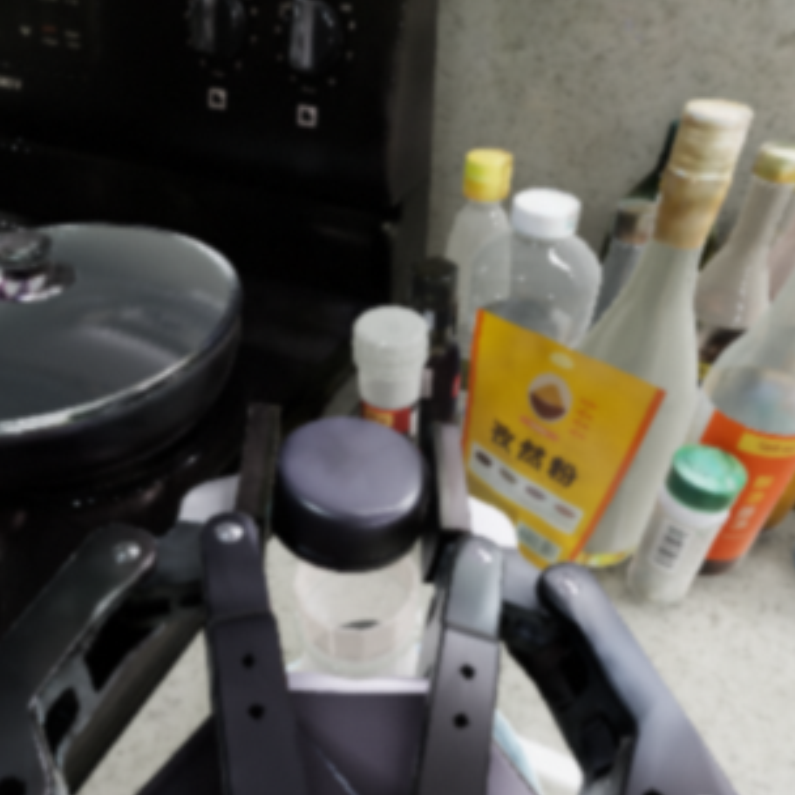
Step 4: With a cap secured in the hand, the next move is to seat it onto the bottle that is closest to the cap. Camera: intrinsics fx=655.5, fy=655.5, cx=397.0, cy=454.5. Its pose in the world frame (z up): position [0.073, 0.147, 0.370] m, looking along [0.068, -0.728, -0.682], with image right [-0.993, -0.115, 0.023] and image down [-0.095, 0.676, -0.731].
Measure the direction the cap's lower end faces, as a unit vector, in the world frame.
[0.16, 0.04, -0.99]

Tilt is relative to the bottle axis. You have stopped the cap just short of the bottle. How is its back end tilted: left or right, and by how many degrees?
Right, 9°

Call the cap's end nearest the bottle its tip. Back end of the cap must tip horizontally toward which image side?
Left

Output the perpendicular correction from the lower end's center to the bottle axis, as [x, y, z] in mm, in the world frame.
[-3.1, 3.9, 0.0]

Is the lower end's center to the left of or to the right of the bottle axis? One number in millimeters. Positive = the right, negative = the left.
-2.3

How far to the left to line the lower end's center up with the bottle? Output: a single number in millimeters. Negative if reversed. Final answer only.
-2.3

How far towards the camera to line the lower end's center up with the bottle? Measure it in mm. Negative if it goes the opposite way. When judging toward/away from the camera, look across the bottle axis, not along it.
4.4

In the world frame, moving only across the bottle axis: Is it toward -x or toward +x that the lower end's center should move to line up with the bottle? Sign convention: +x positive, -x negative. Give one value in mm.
-3.1
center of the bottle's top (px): (356, 579)
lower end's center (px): (345, 511)
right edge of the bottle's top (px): (419, 576)
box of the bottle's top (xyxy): [294, 532, 418, 633]
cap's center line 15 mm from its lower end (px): (353, 470)
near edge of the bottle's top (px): (359, 634)
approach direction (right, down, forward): [-0.02, 0.73, 0.68]
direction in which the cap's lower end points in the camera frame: [-0.18, 0.73, 0.65]
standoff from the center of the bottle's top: 23.9 mm
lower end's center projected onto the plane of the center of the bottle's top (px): (348, 567)
